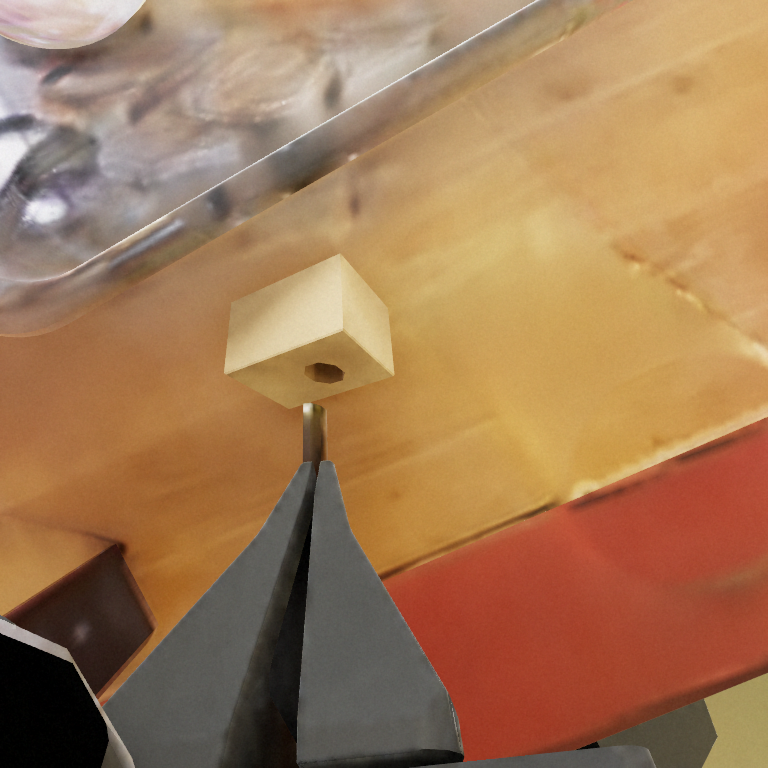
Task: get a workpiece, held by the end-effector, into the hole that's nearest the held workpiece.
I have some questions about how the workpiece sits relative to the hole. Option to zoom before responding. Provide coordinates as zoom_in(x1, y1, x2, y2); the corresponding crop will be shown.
zoom_in(210, 300, 400, 490)
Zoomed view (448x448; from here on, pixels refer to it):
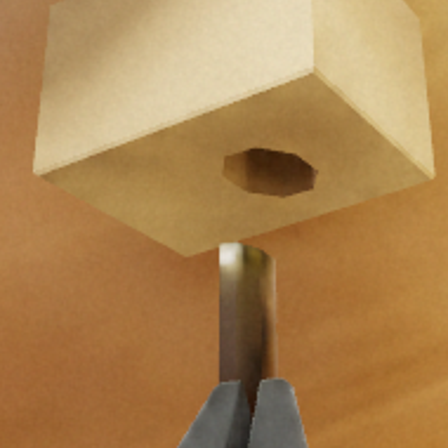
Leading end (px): (247,252)
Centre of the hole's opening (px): (270,173)
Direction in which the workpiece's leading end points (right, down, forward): [-0.08, -0.87, 0.49]
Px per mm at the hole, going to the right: 7.0
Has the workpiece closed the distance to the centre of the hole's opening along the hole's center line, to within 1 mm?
No
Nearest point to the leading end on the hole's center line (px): (271,251)
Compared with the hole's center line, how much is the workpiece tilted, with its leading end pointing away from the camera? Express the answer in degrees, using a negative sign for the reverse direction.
+1
